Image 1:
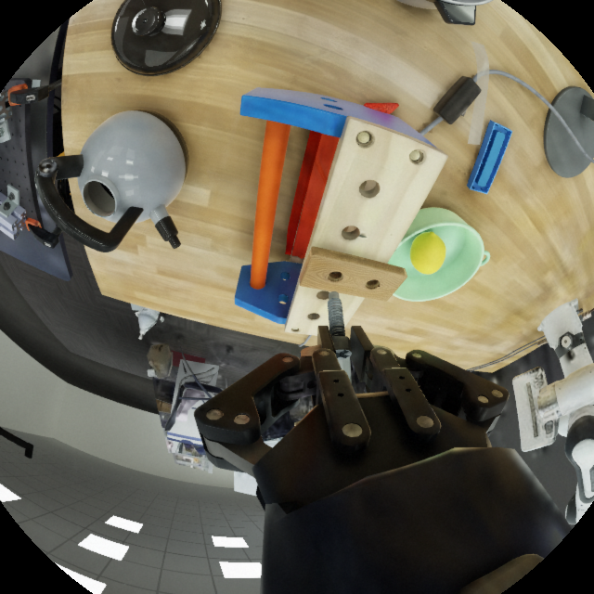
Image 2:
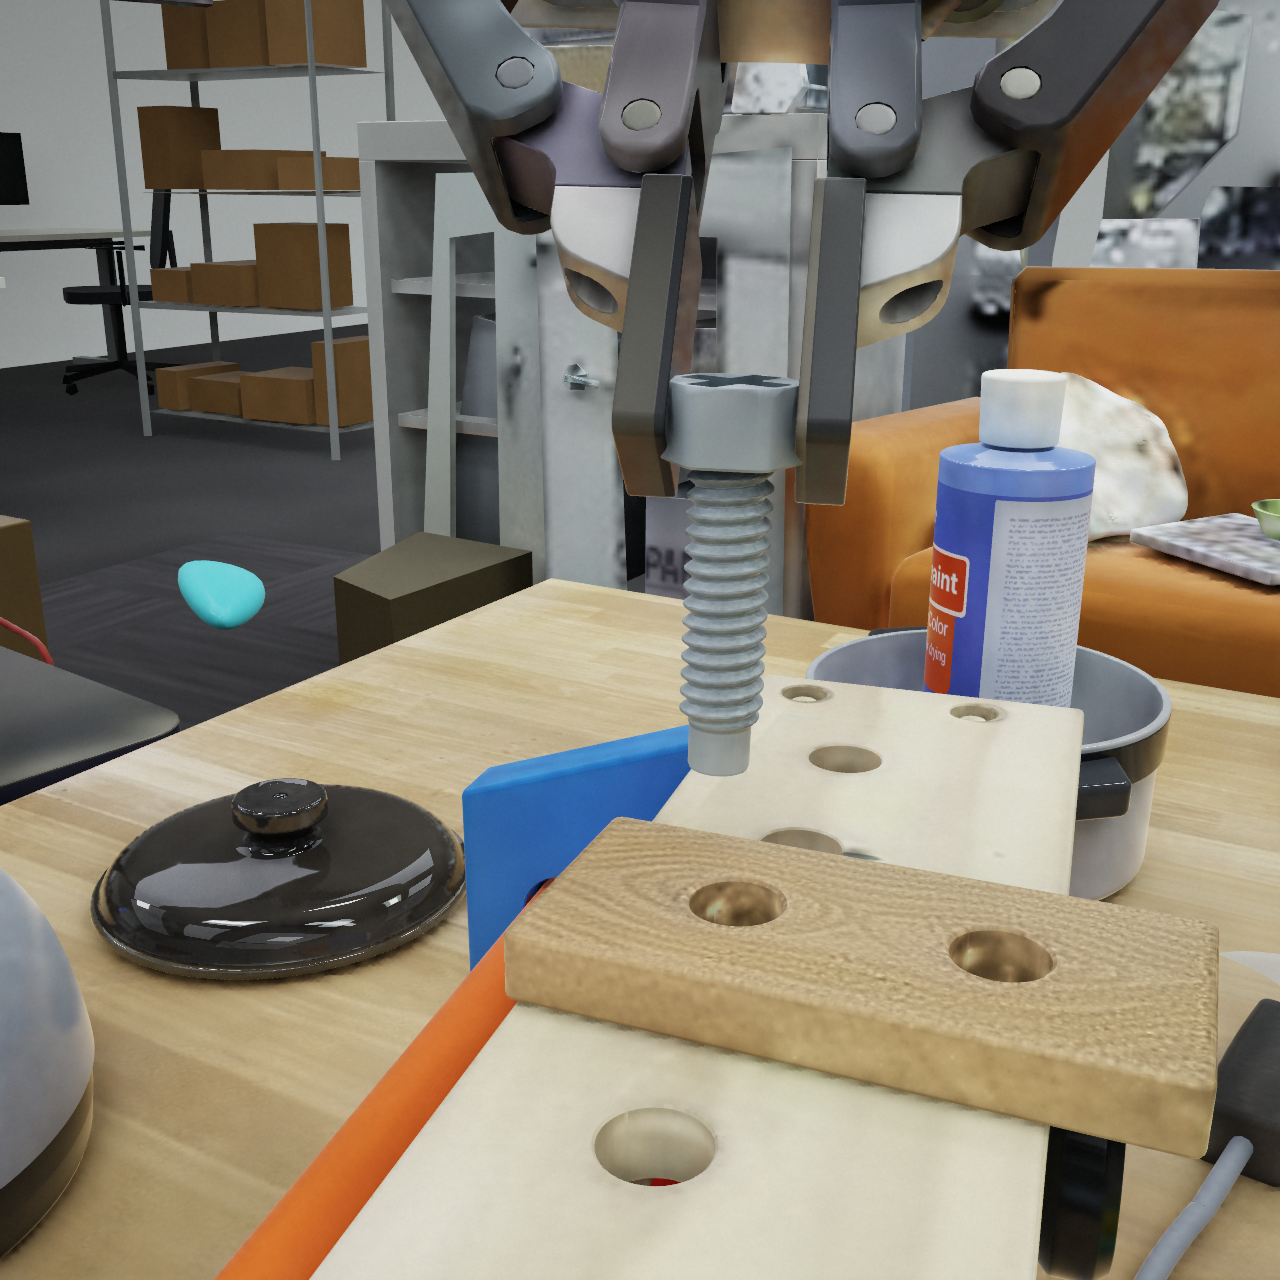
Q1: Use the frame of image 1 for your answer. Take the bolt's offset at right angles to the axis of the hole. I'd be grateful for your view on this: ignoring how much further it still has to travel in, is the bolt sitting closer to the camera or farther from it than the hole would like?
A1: closer

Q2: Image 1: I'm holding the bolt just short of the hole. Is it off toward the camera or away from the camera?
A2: It's off toward the camera.

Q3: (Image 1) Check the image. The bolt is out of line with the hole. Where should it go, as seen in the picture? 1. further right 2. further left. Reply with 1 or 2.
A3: 1

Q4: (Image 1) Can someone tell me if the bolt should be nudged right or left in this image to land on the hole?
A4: It should be nudged right.

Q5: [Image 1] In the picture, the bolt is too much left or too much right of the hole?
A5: Too much left
